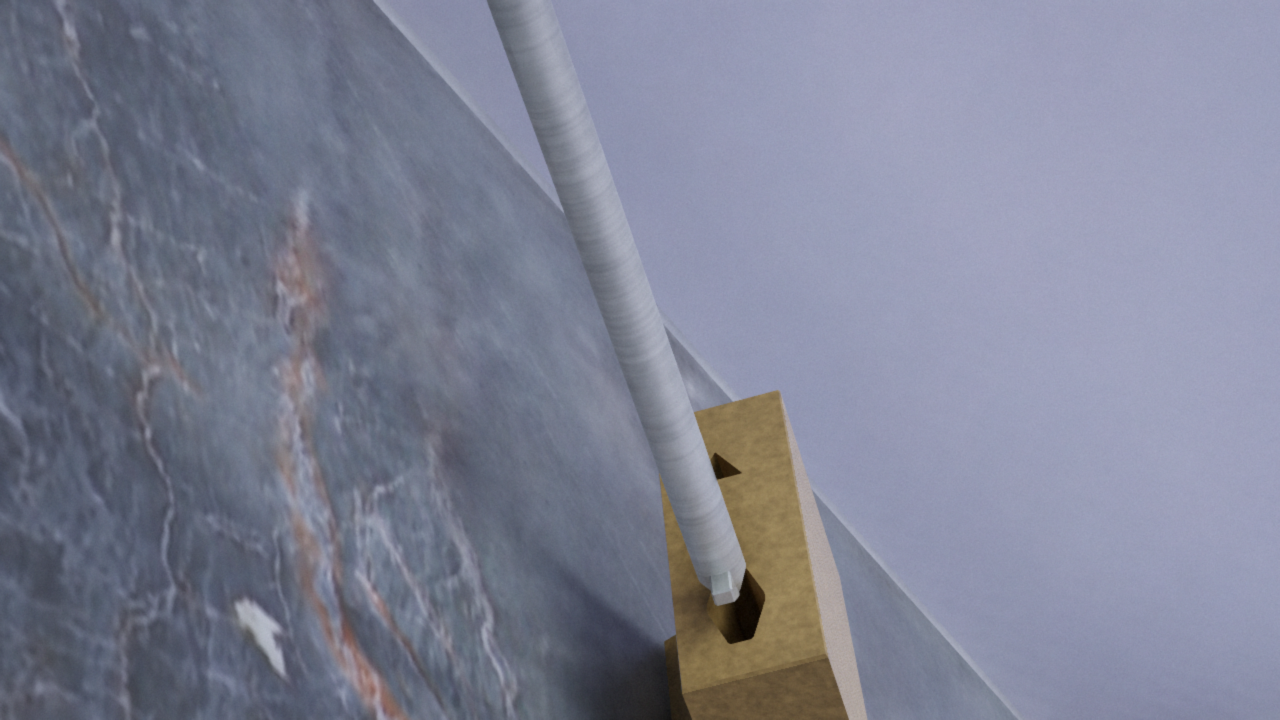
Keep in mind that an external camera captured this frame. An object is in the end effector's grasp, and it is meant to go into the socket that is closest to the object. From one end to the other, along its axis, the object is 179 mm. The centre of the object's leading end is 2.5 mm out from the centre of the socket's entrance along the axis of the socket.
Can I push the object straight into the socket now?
Yes. It's lined up and straight, so guide it straight in.
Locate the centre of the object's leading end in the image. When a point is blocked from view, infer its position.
(728, 590)
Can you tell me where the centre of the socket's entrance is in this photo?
(735, 602)
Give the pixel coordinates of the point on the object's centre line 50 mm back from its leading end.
(630, 314)
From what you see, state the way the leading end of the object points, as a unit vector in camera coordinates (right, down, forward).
[0.27, 0.76, 0.58]
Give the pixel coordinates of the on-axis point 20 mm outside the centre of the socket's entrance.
(698, 501)
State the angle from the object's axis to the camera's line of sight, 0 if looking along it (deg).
48°
